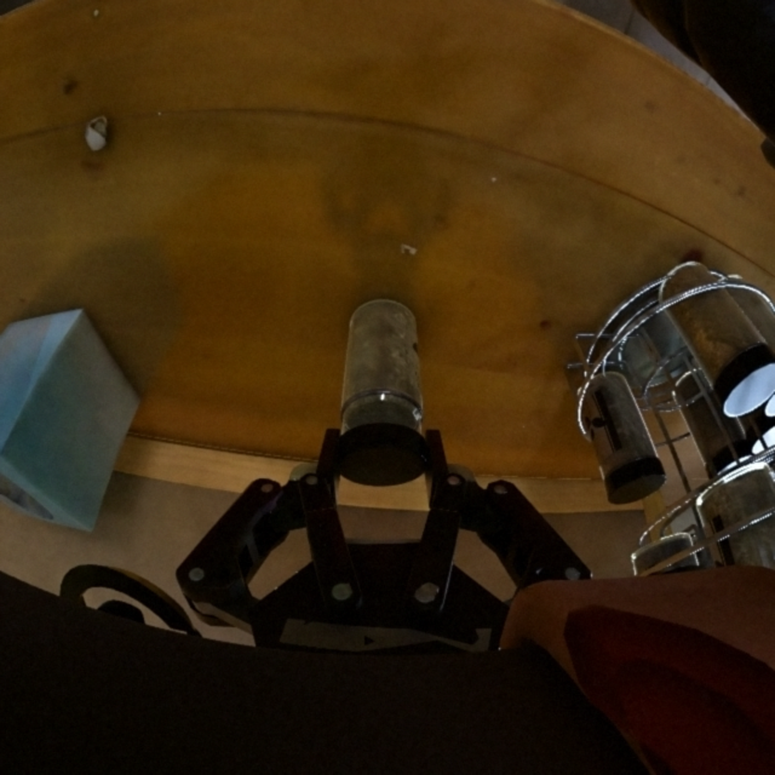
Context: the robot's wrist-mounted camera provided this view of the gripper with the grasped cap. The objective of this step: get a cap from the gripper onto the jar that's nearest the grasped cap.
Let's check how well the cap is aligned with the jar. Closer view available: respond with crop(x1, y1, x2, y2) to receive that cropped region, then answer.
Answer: crop(280, 360, 430, 510)
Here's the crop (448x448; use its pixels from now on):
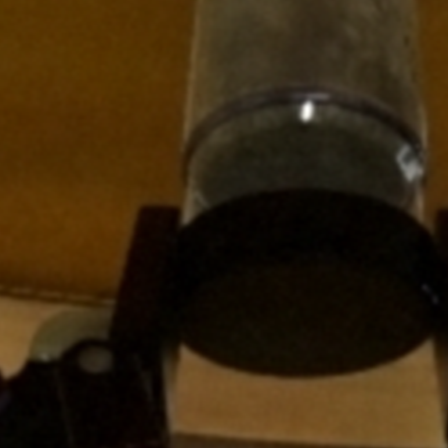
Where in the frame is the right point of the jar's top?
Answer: (423, 230)
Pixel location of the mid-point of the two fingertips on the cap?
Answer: (305, 245)
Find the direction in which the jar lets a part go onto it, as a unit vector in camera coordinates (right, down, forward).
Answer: [0.00, -0.75, 0.66]
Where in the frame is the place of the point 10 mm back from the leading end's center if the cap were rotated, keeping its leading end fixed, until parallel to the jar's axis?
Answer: (302, 310)
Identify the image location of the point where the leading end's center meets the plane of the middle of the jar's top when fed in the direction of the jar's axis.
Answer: (303, 237)
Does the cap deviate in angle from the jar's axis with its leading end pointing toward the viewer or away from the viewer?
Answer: Toward
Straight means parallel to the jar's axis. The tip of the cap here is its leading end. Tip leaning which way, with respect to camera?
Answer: Toward the camera.
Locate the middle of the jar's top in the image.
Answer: (303, 229)
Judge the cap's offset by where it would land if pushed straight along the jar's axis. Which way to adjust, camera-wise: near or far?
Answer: Near.
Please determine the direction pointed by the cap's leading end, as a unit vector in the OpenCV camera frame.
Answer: [-0.02, -0.79, 0.61]
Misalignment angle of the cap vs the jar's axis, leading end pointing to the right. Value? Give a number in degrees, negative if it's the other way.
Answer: -1.4
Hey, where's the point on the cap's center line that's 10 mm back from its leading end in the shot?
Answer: (304, 312)
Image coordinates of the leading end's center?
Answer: (303, 259)
